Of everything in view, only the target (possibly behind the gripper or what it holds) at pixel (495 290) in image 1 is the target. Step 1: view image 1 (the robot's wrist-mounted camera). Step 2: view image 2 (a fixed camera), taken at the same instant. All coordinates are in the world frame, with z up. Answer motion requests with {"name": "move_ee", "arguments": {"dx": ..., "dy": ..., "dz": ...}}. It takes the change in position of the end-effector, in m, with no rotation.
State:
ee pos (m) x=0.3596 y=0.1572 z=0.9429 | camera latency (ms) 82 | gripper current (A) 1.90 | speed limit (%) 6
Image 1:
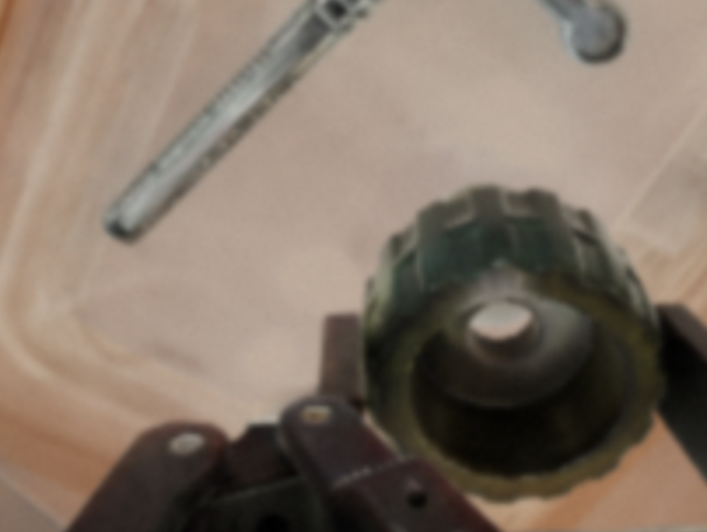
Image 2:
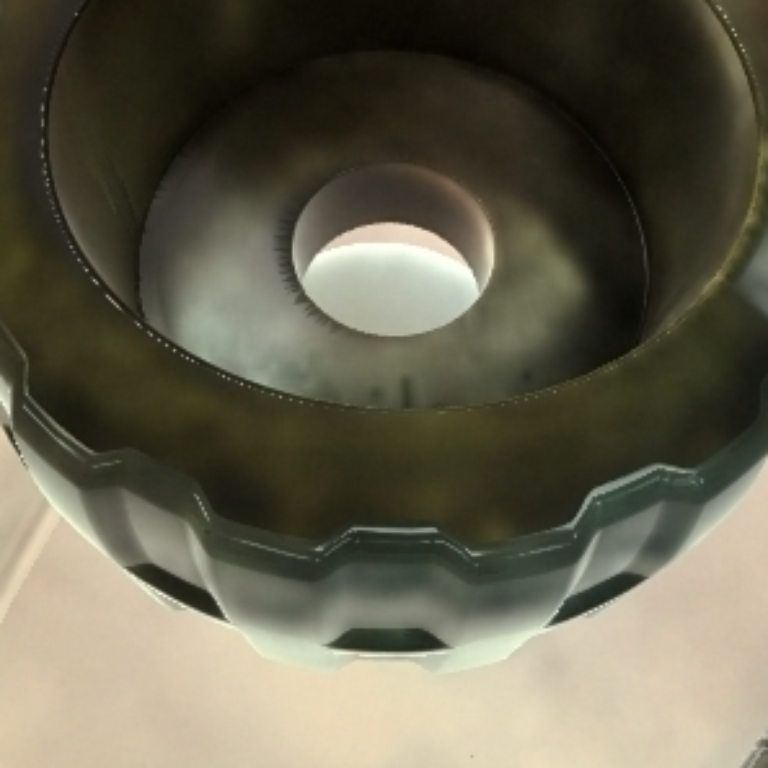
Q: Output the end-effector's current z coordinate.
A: 0.9429 m
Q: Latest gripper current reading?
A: 1.90 A
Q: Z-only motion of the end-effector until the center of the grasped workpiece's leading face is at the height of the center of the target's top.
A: {"name": "move_ee", "arguments": {"dx": 0.0000, "dy": 0.0000, "dz": -0.0101}}
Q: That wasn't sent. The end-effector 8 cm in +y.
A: {"name": "move_ee", "arguments": {"dx": 0.0000, "dy": 0.0800, "dz": 0.0000}}
